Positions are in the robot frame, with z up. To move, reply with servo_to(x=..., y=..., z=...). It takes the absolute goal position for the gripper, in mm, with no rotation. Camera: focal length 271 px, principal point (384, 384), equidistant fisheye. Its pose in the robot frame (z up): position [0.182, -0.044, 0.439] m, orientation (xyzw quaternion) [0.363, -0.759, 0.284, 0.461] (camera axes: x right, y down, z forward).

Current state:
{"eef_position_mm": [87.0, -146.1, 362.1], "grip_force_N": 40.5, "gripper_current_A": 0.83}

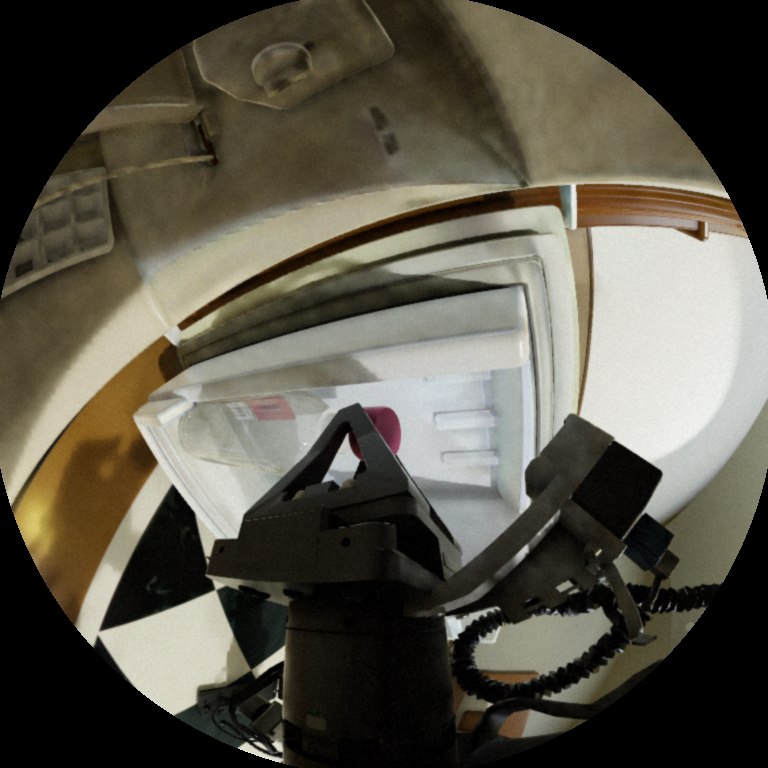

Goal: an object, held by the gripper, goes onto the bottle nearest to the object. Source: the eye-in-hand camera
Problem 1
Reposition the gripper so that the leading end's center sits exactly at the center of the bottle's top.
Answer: servo_to(x=85.9, y=-147.9, z=346.8)
